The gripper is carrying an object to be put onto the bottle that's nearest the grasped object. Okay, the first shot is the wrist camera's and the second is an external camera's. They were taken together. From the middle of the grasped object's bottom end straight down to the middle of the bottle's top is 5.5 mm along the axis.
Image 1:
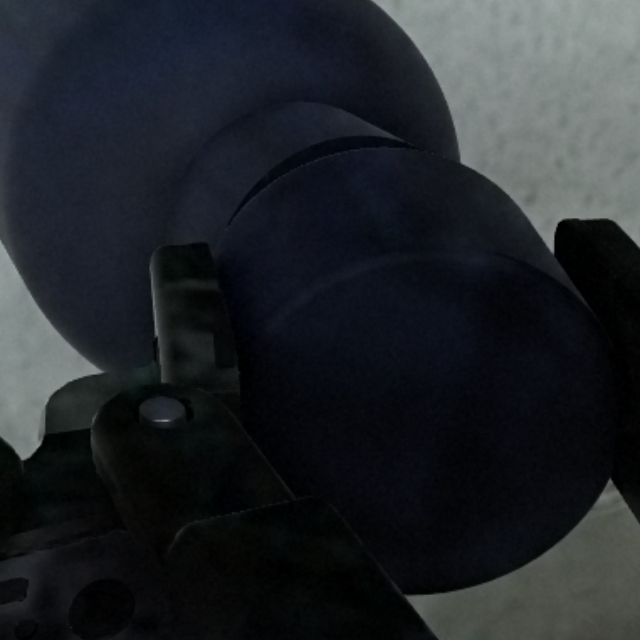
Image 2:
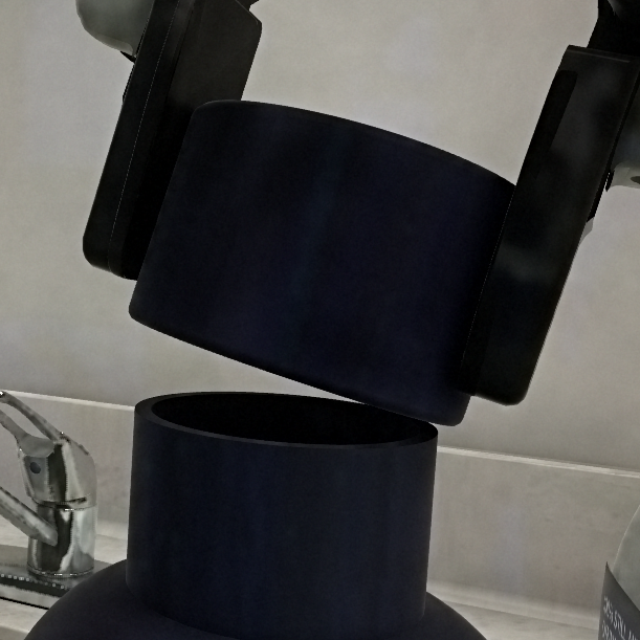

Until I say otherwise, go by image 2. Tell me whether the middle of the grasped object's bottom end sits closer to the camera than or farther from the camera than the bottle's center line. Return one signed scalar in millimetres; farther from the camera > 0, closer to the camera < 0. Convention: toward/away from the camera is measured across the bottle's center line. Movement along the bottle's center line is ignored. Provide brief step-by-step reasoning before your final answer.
Image 2: leading end at (287,369), bottle at (282,416)
Image 1: leading end at (372,304), bottle at (351,277)
Let g be the gap along the axis, d the offset away from image 2's camera, and s the offset to the right in image 2
s ≈ 0.2 mm
In image 2 it looks 5.7 mm out along the axis: 0.99 g + 0.17 d = 5.7
In image 1 it looks 3.9 mm out along the axis: 0.49 g + 0.74 d - 0.45 s = 3.9
Solving: g = 5.5 mm, d = 1.8 mm
Answer: 1.8
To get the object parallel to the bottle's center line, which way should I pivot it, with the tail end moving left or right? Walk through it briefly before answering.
Leading end at (287,369)
20 mm back along its center line: (339,216)
If it were straight, that would be at (298,207)
The difference has a component of 41.9 px right
At about 8.3 px/mm, that's 41.9 / 8.3 = 5.0 mm
Its tail end leans asin(5.0 / 20) = 14° that way, so its leading end points left
Answer: Left
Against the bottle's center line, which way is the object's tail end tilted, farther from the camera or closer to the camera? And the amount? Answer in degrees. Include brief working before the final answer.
If it were straight, the object would be seen about 83° from end-on
It's seen about 88° from end-on
Its tail end leans 88 - 83 = 5° farther from the camera, so its leading end points closer to the camera
Answer: Farther, 5°
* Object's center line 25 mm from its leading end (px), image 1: (418,420)
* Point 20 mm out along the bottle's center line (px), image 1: (423,333)
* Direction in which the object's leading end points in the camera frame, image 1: [0.01, -0.32, 0.95]
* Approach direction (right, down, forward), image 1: [-0.20, -0.17, 0.97]
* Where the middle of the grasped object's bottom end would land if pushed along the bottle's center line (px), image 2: (284,413)
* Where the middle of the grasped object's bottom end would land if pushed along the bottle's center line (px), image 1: (353,290)
